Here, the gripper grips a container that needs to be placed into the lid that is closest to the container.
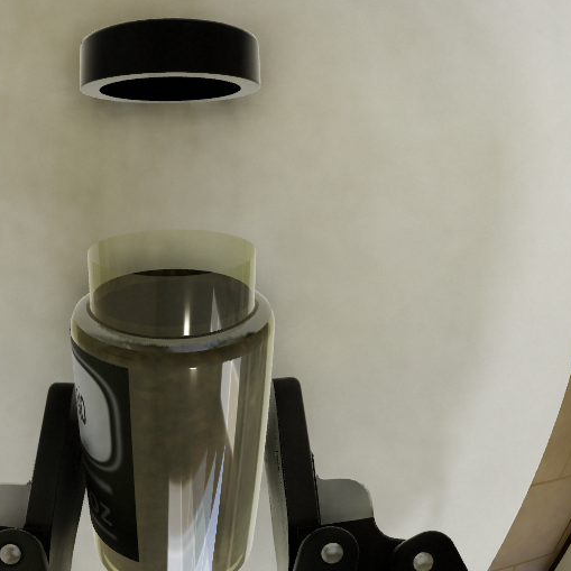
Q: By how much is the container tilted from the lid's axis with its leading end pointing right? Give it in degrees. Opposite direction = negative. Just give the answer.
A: 0
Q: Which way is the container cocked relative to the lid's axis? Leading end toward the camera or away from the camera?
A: Toward
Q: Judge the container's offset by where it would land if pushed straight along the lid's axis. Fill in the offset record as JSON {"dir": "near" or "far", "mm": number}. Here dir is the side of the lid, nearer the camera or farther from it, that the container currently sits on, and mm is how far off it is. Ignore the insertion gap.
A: {"dir": "near", "mm": 18.9}
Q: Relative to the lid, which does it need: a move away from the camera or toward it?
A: away
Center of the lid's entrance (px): (170,90)
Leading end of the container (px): (171,249)
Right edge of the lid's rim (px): (241,90)
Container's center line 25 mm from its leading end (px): (172,355)
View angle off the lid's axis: 80°
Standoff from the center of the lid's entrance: 36.0 mm
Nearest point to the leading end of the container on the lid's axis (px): (171,237)
